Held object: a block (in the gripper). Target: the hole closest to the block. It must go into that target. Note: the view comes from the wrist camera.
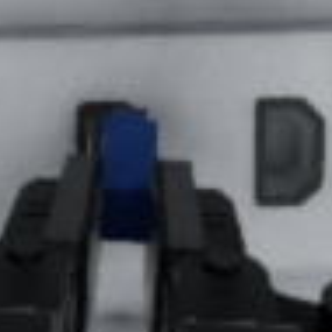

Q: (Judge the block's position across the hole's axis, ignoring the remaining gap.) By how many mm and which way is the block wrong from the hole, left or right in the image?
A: 4.1 mm right

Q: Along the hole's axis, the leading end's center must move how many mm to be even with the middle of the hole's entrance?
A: 6.2 mm

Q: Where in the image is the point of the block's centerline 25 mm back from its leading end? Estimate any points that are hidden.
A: (126, 210)

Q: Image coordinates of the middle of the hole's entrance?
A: (106, 158)

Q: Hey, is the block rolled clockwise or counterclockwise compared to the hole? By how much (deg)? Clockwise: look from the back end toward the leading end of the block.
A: Clockwise, 6 degrees

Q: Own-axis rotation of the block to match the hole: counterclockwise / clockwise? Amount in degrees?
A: Counterclockwise, 6 degrees

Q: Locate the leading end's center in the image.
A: (127, 149)

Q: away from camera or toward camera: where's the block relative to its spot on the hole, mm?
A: toward camera, 4.1 mm

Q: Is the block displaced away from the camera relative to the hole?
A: No

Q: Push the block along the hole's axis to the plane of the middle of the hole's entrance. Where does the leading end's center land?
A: (126, 139)

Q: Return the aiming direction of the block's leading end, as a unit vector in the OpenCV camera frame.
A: [-0.01, -0.33, 0.94]

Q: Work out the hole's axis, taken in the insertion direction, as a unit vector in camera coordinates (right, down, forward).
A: [-0.02, -0.25, 0.97]

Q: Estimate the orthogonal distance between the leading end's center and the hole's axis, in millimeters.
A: 5.8 mm
